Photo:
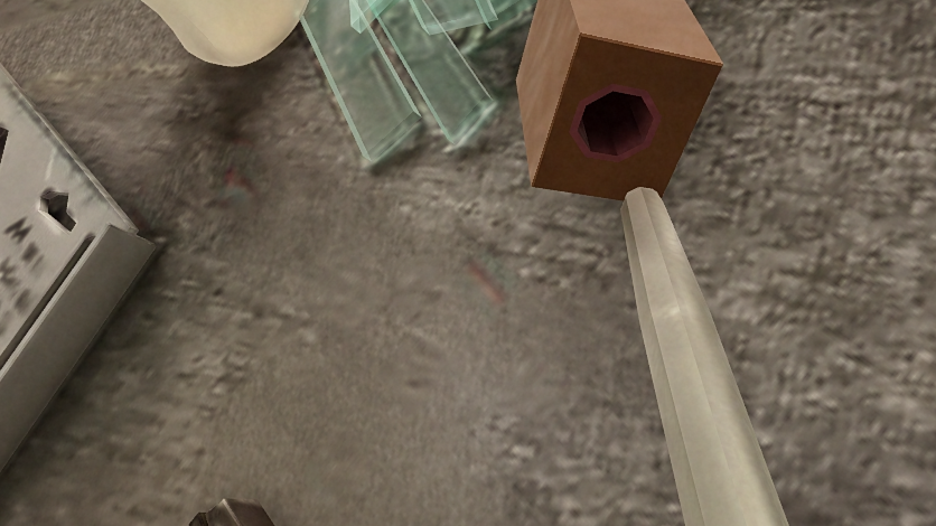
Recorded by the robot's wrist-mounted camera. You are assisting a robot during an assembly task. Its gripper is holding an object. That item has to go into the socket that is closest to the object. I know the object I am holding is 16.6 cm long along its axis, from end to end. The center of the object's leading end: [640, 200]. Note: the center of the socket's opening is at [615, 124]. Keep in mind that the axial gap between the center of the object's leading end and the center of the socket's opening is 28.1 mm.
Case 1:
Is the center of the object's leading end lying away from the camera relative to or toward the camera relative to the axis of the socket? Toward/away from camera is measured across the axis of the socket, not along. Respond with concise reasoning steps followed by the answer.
Leading end at [640, 200], socket at [615, 124]
Gap along the axis ≈ 28.1 mm
Pushed straight in, it lands at [612, 114]
Its miss has a component of 11.1 px toward the camera
Scale that way ≈ 4.07 px/mm
Offset = 11.1 / 4.07 = 2.7 mm
Final answer: toward
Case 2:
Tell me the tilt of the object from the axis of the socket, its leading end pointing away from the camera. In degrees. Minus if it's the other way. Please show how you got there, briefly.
Leading end at [640, 200]
50 mm back along its center line: [716, 459]
If it were straight, that would be at [724, 459]
The difference has a component of 2.5 px toward the camera
At about 4.3 px/mm, that's 2.5 / 4.3 = 0.6 mm
Its tail end leans asin(0.6 / 50) = 1° that way, so its leading end points away from the camera
Final answer: +1
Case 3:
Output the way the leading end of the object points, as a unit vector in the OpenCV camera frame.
[-0.10, -0.63, 0.77]
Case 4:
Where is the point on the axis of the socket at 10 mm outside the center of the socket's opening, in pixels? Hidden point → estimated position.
[624, 152]
